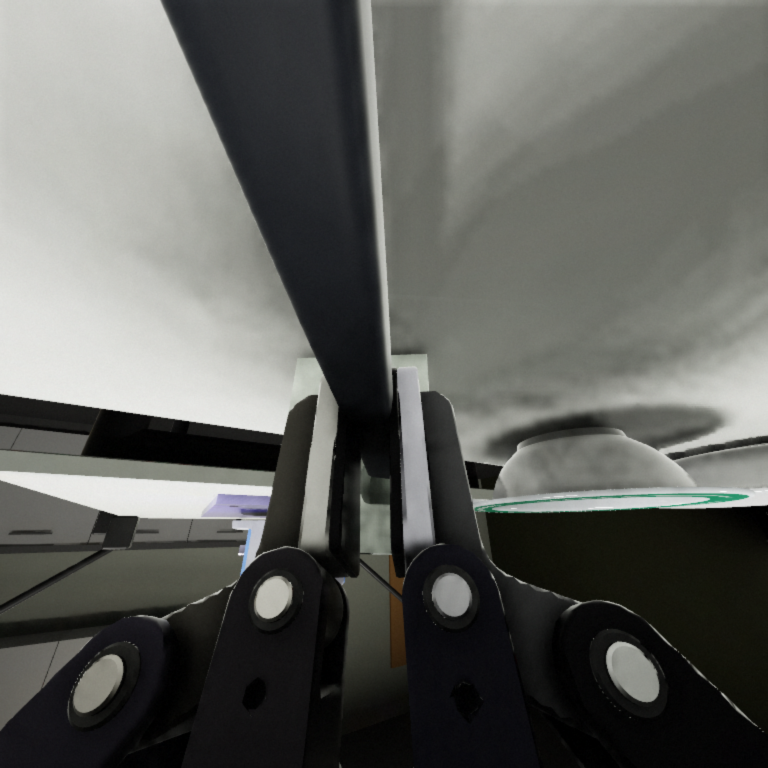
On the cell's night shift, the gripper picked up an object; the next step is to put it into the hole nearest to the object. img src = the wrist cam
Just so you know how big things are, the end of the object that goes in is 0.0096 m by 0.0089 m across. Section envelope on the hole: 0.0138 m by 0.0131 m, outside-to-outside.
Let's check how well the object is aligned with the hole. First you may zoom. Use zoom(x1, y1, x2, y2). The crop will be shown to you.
zoom(330, 420, 440, 530)
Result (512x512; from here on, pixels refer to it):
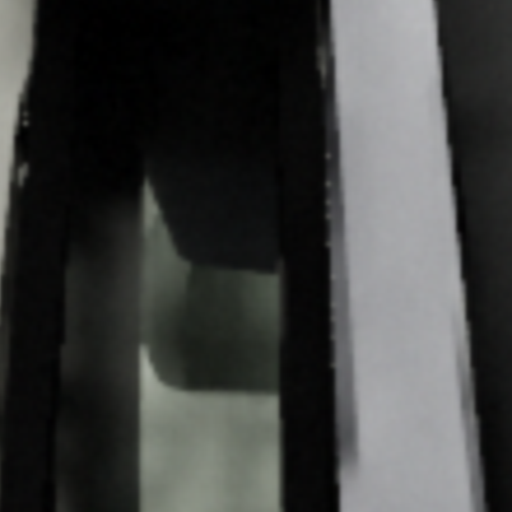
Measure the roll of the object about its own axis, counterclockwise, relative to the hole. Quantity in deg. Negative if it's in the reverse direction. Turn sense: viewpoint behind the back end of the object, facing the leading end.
-5
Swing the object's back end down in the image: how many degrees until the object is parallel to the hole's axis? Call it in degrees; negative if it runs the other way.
5
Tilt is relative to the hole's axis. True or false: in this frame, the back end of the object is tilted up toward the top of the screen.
True
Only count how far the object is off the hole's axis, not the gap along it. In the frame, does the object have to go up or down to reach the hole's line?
It has to go down in the frame.
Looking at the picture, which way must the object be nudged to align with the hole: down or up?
Down
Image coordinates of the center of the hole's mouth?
[243, 292]
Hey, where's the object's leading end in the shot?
[243, 211]
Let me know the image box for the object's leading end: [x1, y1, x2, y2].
[170, 147, 312, 280]
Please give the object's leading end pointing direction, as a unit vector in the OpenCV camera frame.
[0.07, 0.53, 0.85]
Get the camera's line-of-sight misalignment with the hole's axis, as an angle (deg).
10 degrees
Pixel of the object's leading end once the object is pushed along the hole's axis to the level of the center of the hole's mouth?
[246, 218]
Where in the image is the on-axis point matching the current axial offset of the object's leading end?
[240, 287]
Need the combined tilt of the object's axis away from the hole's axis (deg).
6 degrees
